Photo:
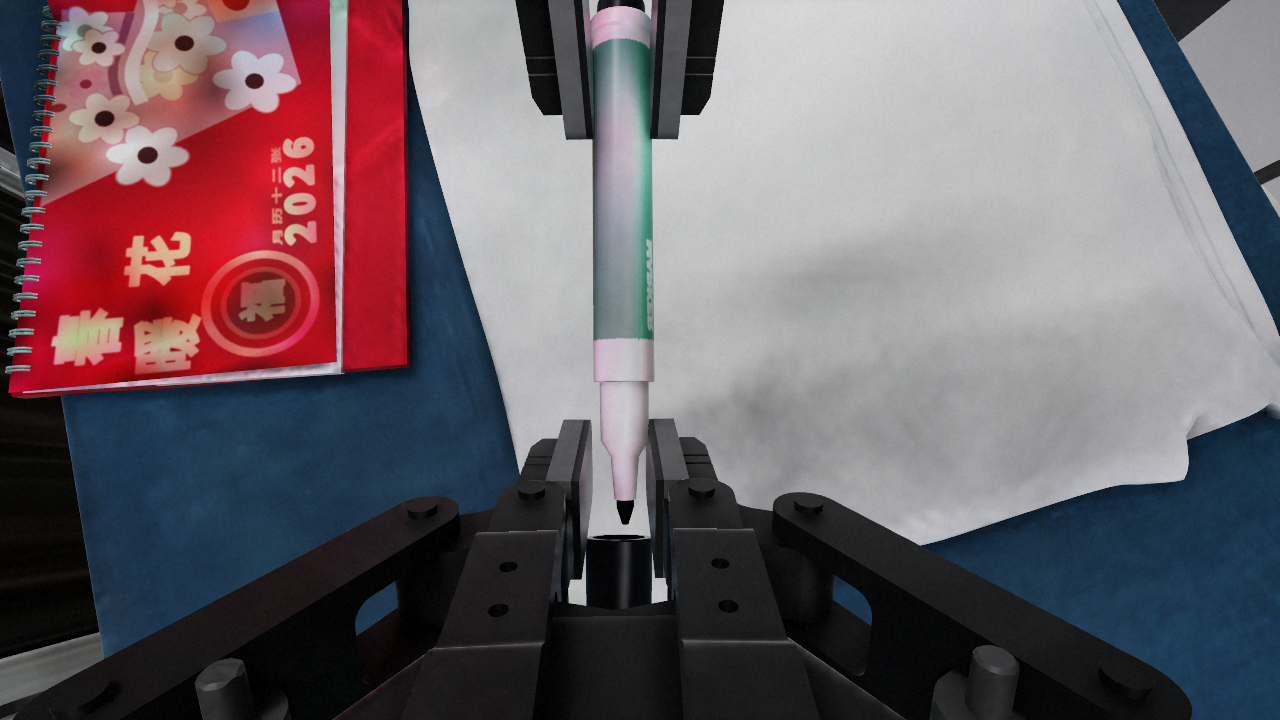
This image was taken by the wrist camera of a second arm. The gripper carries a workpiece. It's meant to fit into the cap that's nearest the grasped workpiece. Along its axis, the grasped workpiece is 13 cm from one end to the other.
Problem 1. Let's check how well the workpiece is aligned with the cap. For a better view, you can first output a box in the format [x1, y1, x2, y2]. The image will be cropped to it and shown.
[540, 420, 690, 570]
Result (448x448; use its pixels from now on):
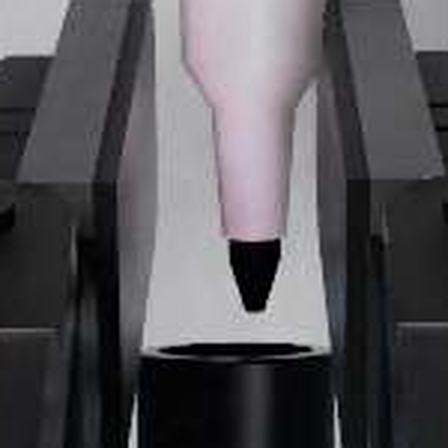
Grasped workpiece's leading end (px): x=255, y=310
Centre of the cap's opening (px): x=235, y=349
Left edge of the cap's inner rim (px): x=158, y=350
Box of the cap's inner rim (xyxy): [158, 342, 313, 357]
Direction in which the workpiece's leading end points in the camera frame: [0.01, 1.00, -0.06]
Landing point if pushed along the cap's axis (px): x=255, y=349

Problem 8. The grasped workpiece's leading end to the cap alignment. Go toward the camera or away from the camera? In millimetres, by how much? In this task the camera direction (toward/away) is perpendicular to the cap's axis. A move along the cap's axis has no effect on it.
Unclear from this view: somewhere between 4.0 mm toward and 7.0 mm away. I'd look again from closer, or from another side.

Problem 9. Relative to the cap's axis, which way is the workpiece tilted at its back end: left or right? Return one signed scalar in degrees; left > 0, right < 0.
0
